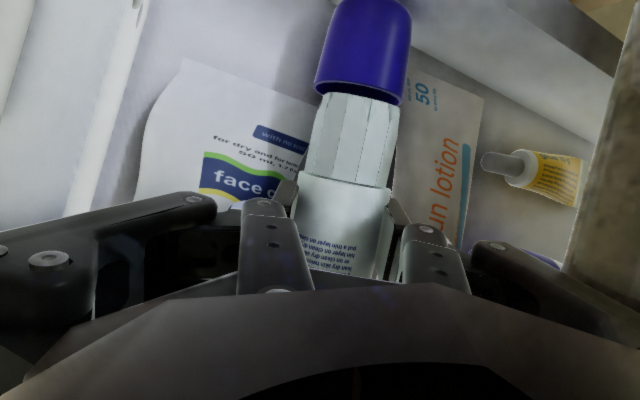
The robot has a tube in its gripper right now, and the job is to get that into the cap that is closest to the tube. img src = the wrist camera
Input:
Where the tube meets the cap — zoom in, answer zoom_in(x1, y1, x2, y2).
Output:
zoom_in(220, 10, 560, 350)
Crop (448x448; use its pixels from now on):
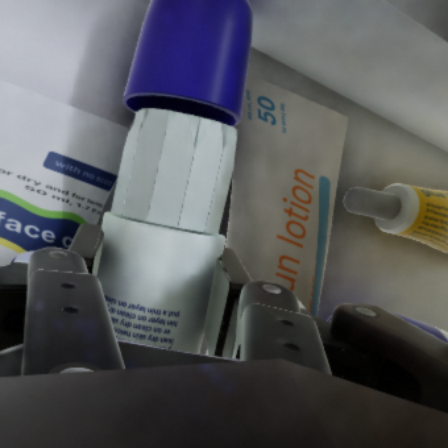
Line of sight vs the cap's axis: 76.9°
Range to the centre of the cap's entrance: 16.1 cm
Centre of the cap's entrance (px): (180, 112)
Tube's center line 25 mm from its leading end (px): (167, 207)
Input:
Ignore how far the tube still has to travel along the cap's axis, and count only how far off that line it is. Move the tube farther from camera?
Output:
Yes
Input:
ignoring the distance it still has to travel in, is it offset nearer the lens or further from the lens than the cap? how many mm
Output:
nearer the lens, 8.0 mm
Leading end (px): (185, 121)
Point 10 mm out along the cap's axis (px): (173, 145)
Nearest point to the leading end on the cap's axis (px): (177, 126)
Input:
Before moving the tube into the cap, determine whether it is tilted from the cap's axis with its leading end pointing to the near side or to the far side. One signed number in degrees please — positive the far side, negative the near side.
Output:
-4.2
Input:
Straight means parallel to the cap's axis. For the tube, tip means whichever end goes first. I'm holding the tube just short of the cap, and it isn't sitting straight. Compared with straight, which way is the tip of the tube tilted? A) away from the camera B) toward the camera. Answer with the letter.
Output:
B
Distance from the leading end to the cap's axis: 8.3 mm
